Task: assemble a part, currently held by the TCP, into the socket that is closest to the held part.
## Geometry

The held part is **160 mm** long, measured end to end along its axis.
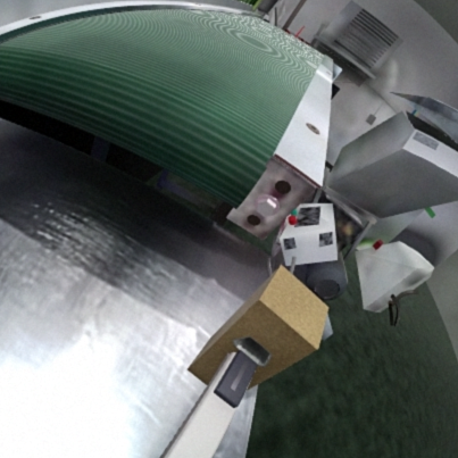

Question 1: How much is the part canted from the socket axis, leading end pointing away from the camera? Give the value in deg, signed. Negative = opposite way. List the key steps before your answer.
Leading end at (244, 360)
50 mm back along its center line: (197, 442)
If it were straight, that would be at (193, 446)
The difference has a component of 4.6 px nearer to the camera
At about 0.73 px/mm, that's 4.6 / 0.73 = 6.3 mm
Its back end leans asin(6.3 / 50) = 7° that way, so its leading end points further from the camera
Answer: 7
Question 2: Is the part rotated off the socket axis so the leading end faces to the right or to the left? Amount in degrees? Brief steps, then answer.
Leading end at (244, 360)
50 mm back along its center line: (197, 442)
If it were straight, that would be at (193, 446)
The difference has a component of 2.3 px to the right
At about 2.66 px/mm, that's 2.3 / 2.66 = 0.9 mm
Its back end leans asin(0.9 / 50) = 1° that way, so its leading end points to the left
Answer: left, 1 degree
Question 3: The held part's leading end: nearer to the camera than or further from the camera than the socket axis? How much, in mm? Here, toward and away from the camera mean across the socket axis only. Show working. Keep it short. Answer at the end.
Leading end at (244, 360), socket at (253, 350)
Gap along the axis ≈ 4.0 mm
Pushed straight in, it lands at (247, 354)
Its miss has a component of 6.6 px further from the camera
Scale that way ≈ 1.3 px/mm
Offset = 6.6 / 1.3 = 5.1 mm
Answer: further, 5.1 mm
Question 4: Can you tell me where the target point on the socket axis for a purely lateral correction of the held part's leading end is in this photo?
(250, 356)
